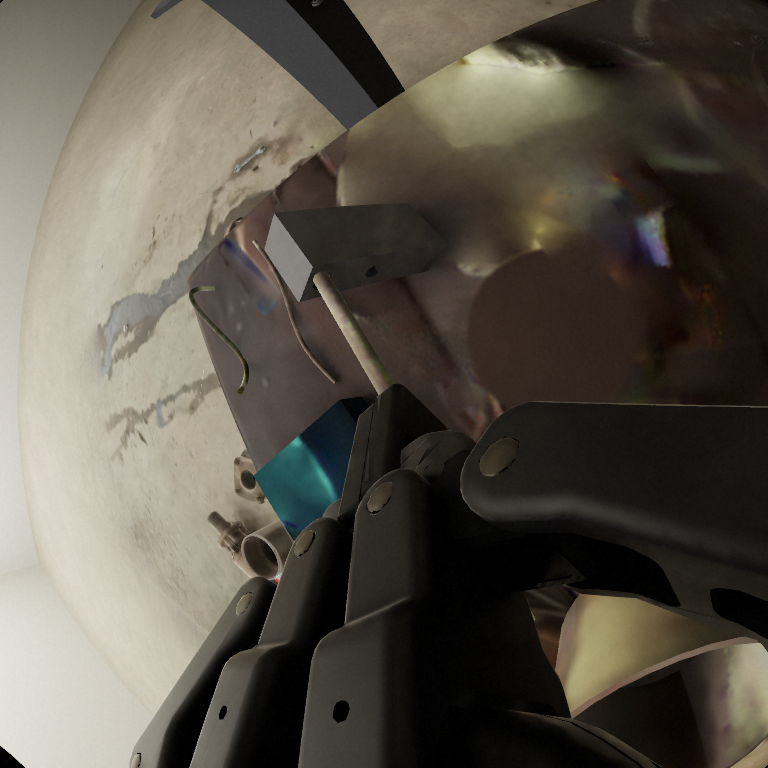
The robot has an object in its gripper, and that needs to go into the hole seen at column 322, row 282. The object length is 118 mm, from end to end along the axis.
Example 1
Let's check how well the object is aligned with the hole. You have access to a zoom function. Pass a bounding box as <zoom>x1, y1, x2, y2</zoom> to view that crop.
<zoom>260, 210, 410, 360</zoom>
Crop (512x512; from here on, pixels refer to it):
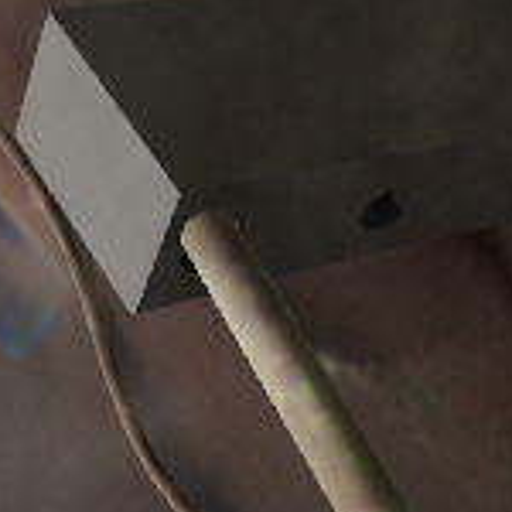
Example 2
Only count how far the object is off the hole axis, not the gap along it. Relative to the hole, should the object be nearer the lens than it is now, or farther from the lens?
Farther
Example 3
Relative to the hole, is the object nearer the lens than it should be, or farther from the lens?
Nearer
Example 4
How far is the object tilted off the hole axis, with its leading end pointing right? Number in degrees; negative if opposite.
+4
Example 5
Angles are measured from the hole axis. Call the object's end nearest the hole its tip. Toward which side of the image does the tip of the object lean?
Right
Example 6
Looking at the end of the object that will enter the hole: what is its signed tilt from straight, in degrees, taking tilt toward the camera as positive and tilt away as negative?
-10°
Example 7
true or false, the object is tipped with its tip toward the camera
false
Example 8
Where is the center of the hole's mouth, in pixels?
(212, 247)
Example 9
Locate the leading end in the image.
(206, 229)
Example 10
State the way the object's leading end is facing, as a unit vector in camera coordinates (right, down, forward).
[-0.47, -0.80, 0.38]
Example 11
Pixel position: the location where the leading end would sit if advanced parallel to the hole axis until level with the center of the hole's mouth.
(190, 207)
